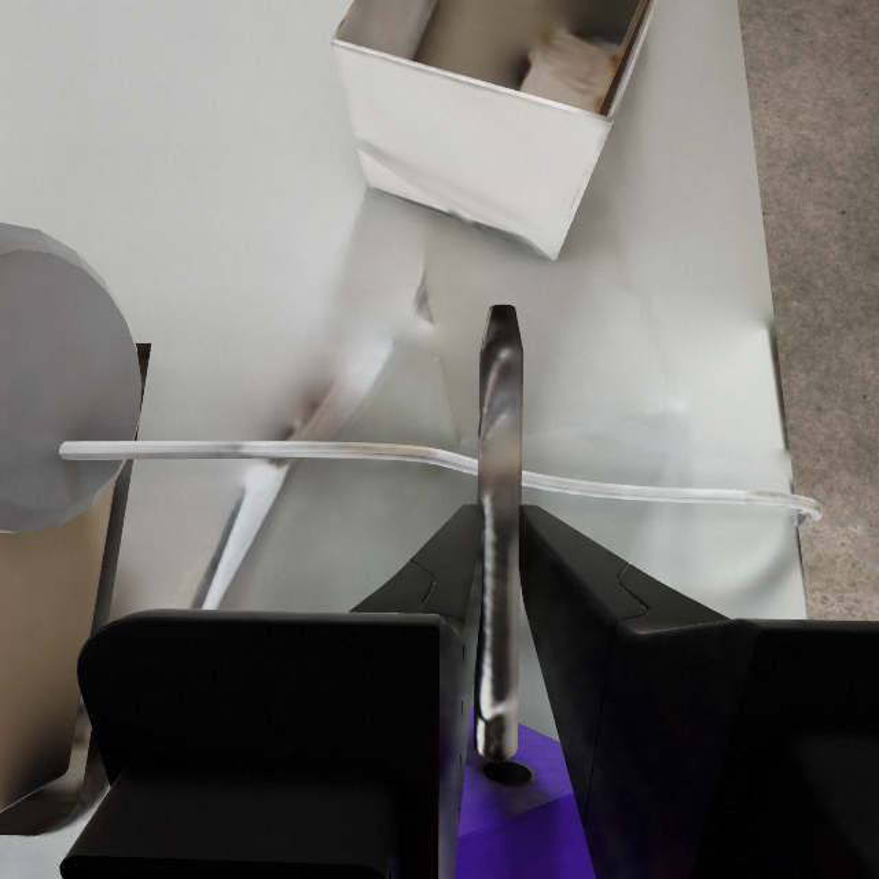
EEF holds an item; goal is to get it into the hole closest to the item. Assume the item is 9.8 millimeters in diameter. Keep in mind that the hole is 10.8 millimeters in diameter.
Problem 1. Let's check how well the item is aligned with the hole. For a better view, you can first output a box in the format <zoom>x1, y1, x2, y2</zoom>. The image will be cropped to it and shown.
<zoom>390, 560, 650, 820</zoom>
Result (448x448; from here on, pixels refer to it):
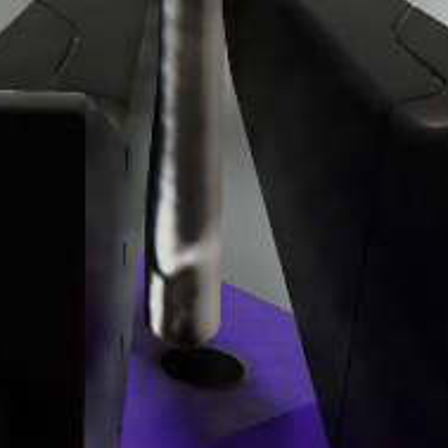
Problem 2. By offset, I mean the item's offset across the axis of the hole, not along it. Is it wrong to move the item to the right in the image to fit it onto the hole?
No
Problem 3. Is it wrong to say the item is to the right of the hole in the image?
Yes
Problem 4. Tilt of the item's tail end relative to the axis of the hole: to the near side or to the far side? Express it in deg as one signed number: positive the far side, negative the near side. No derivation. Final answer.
-10
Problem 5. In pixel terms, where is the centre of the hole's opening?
[201, 365]
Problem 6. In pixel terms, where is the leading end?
[181, 335]
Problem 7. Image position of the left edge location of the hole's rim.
[158, 360]
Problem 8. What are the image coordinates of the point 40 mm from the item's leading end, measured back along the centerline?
[186, 26]
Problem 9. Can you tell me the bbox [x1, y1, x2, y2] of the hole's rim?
[159, 346, 243, 386]
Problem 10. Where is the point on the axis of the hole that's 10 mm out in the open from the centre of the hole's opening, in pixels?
[202, 279]
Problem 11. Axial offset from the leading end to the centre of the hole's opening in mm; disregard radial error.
3.0 mm
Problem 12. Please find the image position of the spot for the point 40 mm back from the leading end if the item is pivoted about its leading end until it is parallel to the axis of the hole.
[187, 17]
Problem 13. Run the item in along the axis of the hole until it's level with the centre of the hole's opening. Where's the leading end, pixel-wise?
[180, 360]
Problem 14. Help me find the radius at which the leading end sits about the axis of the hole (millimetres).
2.8 mm
